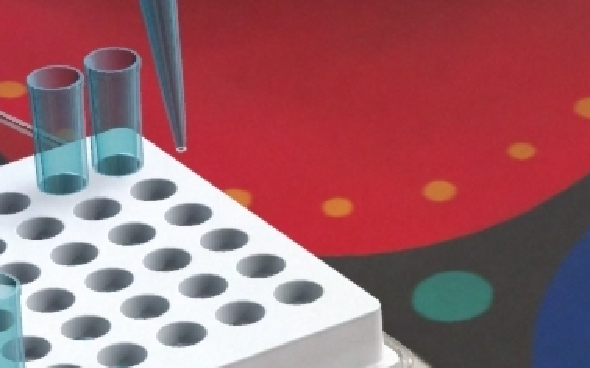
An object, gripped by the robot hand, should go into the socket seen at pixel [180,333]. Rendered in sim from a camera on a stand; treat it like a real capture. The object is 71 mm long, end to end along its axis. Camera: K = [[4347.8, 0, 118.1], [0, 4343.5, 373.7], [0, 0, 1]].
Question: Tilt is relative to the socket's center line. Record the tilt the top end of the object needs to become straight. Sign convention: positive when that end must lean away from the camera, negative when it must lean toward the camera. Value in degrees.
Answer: 3°

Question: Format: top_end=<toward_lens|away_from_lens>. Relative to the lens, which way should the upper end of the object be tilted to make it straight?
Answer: top_end=away_from_lens

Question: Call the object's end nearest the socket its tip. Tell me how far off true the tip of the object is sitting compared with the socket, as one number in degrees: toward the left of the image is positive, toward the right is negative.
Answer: -5°

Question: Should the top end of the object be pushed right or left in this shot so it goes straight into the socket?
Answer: Right.

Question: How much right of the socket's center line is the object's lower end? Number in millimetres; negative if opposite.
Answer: 1.9

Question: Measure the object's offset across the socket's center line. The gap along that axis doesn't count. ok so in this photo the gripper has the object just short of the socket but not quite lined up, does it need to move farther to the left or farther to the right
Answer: farther to the left

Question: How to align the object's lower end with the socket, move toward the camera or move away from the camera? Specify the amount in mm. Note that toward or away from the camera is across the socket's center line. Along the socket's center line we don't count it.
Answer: toward, 3.6 mm

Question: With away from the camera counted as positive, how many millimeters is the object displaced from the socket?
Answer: 3.6 mm

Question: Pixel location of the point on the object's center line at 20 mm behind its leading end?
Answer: (162, 31)

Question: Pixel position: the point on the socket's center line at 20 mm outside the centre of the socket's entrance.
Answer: (173, 217)

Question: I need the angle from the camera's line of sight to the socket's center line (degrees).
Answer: 60°

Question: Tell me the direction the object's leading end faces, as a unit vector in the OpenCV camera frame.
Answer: [0.14, 0.83, 0.55]

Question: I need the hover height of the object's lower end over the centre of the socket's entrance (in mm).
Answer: 29.4 mm

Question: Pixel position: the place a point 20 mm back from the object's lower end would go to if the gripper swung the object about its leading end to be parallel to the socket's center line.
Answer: (173, 27)

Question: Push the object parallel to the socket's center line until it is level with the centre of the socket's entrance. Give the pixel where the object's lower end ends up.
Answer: (192, 321)
